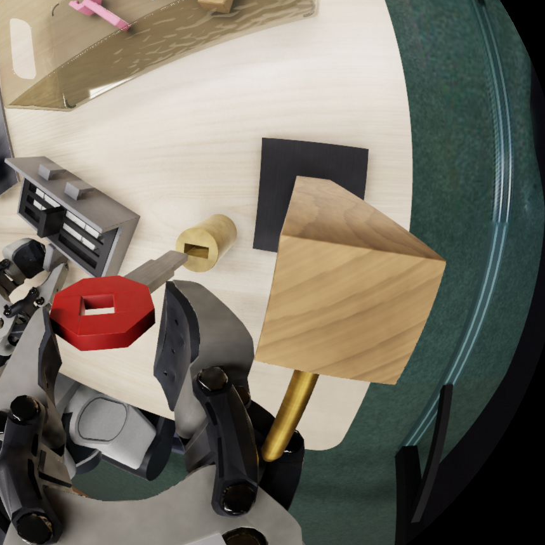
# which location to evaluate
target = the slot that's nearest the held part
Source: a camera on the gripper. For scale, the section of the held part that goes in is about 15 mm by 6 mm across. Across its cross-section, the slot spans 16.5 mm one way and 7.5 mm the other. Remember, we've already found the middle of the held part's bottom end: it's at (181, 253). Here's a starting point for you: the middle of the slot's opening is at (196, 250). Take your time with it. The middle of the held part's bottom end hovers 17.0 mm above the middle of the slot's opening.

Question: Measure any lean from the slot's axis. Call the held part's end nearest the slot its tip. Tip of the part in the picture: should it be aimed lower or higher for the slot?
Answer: lower
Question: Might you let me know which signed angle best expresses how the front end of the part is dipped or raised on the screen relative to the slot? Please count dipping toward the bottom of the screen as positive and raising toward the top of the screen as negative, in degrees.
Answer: -6°
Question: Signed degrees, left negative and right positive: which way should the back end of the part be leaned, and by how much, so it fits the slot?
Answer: +7°
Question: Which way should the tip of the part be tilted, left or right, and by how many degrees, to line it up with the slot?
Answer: Left, 7 degrees
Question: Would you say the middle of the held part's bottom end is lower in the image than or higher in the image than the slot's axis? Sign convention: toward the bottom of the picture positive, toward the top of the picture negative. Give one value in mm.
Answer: -3
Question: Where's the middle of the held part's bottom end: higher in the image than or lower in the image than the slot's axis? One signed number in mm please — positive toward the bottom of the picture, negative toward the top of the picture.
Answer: -3
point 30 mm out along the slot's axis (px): (176, 266)
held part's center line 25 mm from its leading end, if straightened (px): (161, 267)
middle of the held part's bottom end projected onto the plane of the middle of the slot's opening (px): (192, 245)
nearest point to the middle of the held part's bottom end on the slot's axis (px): (185, 259)
